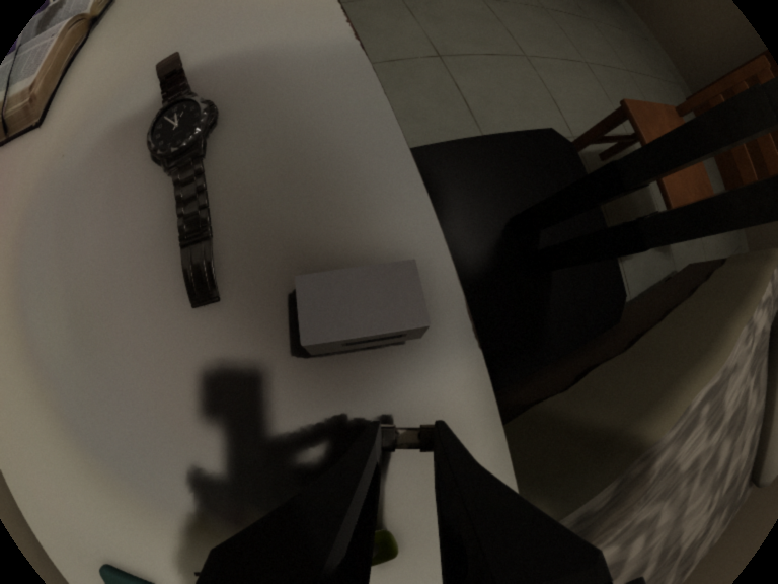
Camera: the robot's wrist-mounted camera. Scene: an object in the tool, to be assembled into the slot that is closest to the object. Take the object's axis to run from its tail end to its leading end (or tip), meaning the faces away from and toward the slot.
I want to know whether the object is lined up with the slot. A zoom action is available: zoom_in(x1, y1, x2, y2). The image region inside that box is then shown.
zoom_in(260, 240, 470, 450)
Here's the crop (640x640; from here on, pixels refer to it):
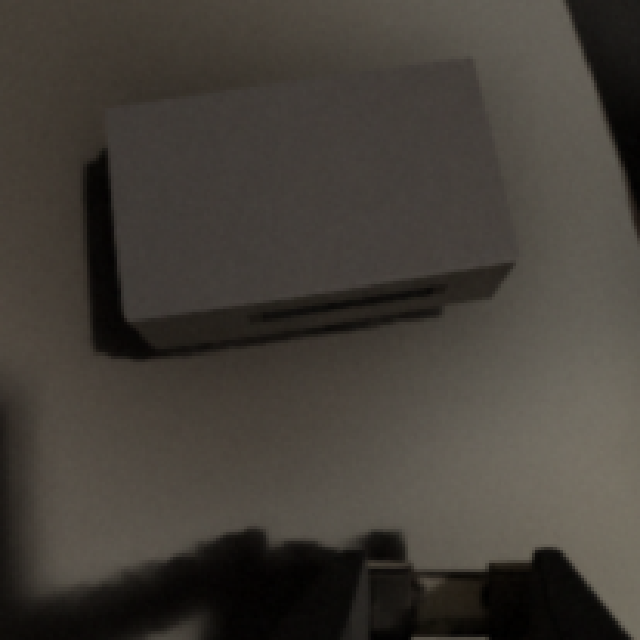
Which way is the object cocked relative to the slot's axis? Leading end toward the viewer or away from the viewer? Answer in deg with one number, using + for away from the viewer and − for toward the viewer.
+9
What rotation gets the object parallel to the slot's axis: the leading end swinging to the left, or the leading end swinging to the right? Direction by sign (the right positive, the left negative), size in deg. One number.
-12
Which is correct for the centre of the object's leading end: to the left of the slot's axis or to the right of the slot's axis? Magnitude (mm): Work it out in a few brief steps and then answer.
Leading end at [450, 562], slot at [349, 304]
Gap along the axis ≈ 33.8 mm
Pushed straight in, it lands at [399, 299]
Its miss has a component of 50.2 px to the right
Scale that way ≈ 7.95 px/mm
Offset = 50.2 / 7.95 = 6.3 mm
=> right, 6.3 mm
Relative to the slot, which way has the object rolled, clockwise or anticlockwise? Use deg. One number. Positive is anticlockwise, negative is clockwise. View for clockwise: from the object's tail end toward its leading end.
+6
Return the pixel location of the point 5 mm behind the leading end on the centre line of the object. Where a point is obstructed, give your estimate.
[449, 602]
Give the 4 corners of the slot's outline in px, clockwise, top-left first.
[262, 313], [435, 286], [431, 294], [264, 320]
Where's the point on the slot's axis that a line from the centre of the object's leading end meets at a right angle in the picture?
[398, 573]
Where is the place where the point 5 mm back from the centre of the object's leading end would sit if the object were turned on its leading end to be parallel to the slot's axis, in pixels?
[457, 601]
